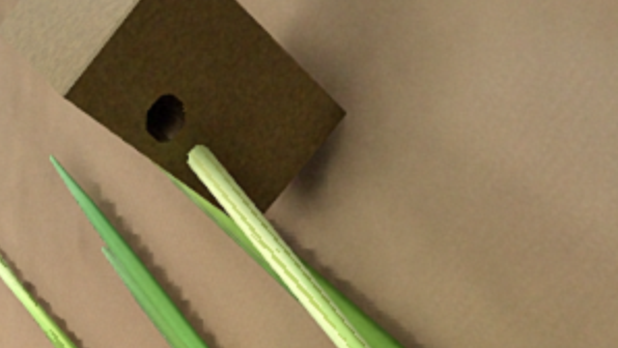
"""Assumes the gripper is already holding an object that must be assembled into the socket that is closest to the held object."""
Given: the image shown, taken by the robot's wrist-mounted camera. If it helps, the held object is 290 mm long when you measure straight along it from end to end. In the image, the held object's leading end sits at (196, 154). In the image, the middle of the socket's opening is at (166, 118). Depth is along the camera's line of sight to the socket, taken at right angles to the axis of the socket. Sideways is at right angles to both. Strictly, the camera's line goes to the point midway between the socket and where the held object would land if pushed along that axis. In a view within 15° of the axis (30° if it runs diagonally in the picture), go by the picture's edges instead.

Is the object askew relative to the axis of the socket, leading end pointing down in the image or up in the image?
Up
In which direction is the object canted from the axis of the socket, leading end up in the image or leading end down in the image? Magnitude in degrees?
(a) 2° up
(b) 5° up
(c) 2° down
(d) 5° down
b
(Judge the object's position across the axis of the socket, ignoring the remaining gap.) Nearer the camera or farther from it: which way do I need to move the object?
Nearer the camera.
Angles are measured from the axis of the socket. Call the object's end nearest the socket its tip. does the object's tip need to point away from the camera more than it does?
no
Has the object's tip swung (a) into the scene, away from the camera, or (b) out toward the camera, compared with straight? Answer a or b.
a
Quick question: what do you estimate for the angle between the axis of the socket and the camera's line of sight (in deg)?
37°
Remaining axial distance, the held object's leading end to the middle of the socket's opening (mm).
1 mm
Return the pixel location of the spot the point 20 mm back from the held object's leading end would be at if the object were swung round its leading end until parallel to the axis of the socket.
(256, 208)
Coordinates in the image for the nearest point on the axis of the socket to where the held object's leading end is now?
(168, 121)
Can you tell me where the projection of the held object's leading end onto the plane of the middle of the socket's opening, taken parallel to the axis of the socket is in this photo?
(193, 151)
